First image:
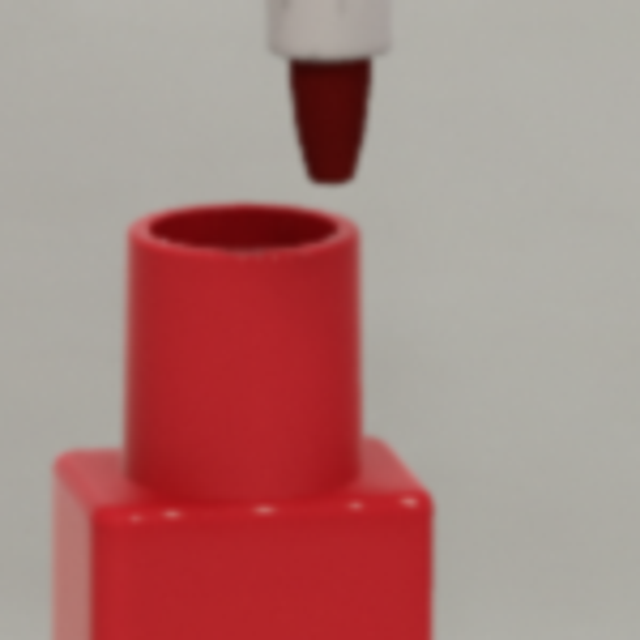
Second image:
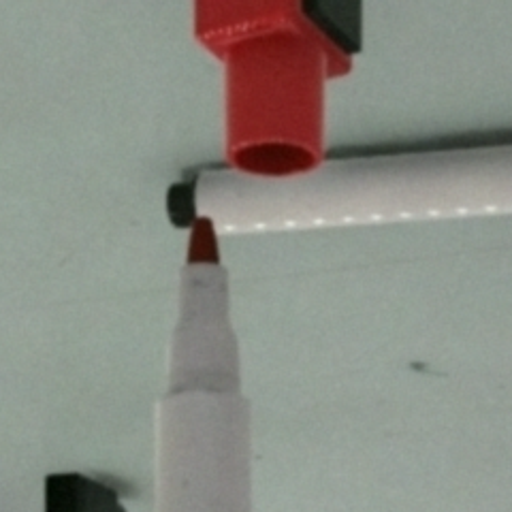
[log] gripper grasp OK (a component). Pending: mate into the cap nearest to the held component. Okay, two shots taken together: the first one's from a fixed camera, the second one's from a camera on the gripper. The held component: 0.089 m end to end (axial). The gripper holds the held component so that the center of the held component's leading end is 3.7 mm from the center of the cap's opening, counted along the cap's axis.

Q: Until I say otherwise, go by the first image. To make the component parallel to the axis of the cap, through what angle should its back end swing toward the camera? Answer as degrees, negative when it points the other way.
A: 1

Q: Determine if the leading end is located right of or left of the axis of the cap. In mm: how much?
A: 3.4 mm right

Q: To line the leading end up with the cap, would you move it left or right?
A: Left

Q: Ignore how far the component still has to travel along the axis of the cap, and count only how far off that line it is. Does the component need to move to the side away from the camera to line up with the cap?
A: Yes

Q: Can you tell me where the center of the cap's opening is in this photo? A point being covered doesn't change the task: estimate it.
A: (243, 228)

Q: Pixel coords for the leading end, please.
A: (331, 183)

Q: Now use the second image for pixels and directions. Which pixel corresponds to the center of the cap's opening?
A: (274, 158)

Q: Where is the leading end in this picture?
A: (202, 218)

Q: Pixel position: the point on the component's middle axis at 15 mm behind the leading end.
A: (203, 370)

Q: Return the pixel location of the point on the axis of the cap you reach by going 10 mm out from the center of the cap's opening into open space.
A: (274, 263)

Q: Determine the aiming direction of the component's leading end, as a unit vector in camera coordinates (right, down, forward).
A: [-0.01, -0.99, 0.14]

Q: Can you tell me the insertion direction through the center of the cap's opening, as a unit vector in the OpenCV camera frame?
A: [0.00, -0.99, 0.12]

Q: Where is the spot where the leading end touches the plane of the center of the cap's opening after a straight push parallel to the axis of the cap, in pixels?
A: (203, 180)

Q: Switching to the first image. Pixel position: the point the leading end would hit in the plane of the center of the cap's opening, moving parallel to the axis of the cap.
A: (330, 276)
